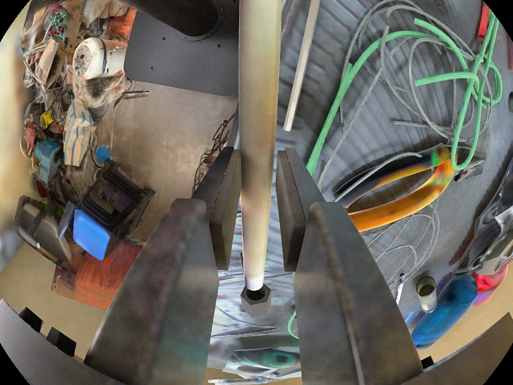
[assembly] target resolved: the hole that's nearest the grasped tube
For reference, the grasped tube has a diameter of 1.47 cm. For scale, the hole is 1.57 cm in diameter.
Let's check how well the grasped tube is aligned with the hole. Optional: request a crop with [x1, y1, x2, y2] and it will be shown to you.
[210, 210, 310, 310]
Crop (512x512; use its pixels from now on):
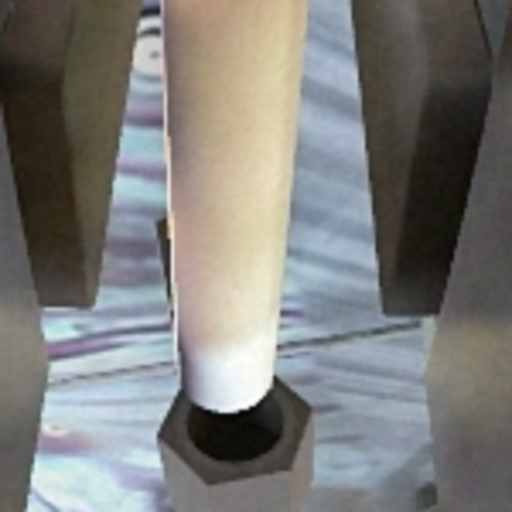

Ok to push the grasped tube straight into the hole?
Not yet. Tilt the grasped tube's rear end 3 degrees left and 6 degrees away from the camera, pivoting on its leading end. Shift the grasped tube 1 mm right and 2 mm toward the camera. Then guide it straight in.
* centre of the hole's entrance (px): (235, 421)
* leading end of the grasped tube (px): (225, 372)
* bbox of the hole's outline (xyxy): [186, 383, 284, 462]
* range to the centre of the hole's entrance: 17.5 cm
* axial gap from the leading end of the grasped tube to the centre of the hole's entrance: 11 mm
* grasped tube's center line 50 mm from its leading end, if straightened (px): (203, 140)
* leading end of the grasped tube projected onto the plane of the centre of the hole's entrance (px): (229, 410)
